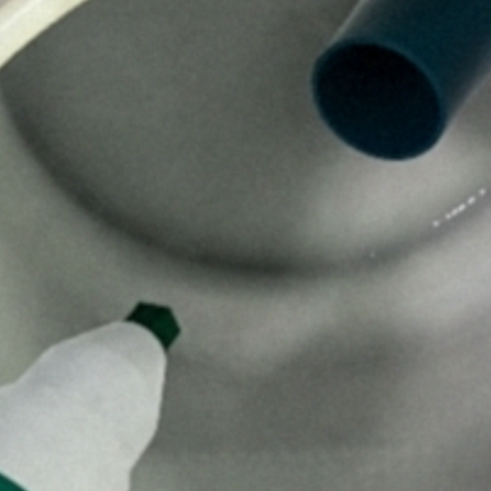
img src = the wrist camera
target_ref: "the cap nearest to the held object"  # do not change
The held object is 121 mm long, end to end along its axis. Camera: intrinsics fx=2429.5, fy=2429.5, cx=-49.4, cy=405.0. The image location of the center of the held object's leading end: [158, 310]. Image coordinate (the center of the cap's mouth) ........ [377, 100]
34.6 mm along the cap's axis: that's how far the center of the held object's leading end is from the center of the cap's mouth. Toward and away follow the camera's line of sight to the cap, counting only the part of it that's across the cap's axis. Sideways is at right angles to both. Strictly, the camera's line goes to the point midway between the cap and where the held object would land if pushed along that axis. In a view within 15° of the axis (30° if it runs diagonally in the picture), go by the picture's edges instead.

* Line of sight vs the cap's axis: 41°
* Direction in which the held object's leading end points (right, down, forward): [0.47, -0.54, 0.70]
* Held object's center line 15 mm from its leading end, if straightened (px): [79, 411]
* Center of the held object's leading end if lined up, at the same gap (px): [221, 307]
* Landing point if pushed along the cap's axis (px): [316, 107]
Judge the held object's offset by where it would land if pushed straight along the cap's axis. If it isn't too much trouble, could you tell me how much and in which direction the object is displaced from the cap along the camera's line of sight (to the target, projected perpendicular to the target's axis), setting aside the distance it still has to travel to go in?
5.6 mm away from the camera
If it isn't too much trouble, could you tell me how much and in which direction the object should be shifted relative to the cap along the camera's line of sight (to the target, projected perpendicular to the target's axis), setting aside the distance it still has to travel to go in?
5.6 mm toward the camera
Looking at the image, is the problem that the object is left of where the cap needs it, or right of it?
It's left of it.
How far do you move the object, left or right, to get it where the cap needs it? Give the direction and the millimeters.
4.4 mm right
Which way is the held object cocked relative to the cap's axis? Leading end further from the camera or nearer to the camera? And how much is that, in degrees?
Further, 8°
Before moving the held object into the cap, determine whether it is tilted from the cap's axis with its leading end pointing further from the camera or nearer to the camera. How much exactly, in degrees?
Further, 8°
